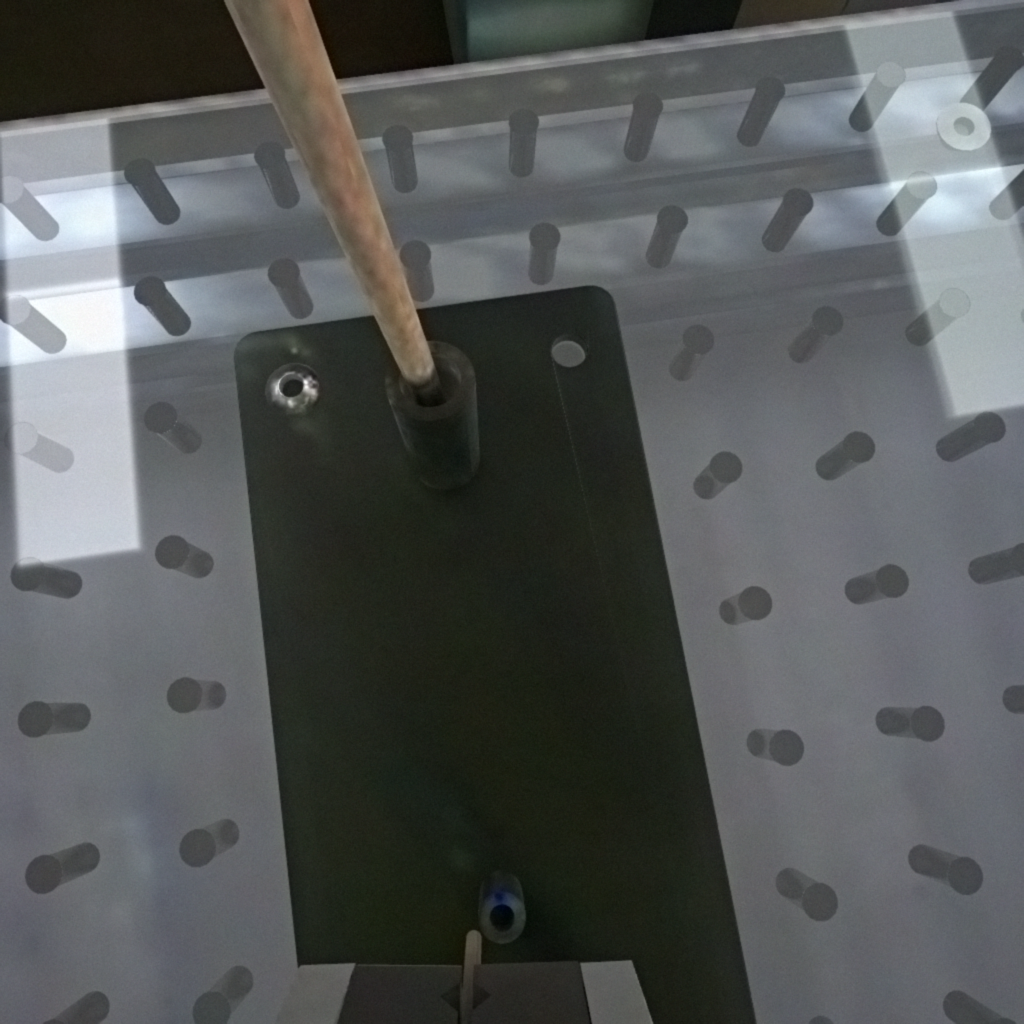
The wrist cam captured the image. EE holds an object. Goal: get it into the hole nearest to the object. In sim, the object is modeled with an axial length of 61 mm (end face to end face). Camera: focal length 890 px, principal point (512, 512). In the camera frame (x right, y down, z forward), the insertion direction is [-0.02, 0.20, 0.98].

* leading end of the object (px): (473, 937)
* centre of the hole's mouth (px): (502, 918)
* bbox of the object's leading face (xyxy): [466, 929, 481, 945]
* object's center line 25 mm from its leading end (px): (469, 1018)
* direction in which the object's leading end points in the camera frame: [-0.03, 0.14, 0.99]

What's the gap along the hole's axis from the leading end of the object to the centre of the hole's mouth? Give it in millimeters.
Hard to tell from nearly end-on: roughly 1 to 16 mm. A look from the side would help.
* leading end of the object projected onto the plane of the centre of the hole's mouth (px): (475, 918)

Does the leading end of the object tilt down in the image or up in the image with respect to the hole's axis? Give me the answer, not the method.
up

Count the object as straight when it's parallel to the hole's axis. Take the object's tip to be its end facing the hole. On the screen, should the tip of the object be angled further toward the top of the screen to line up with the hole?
No
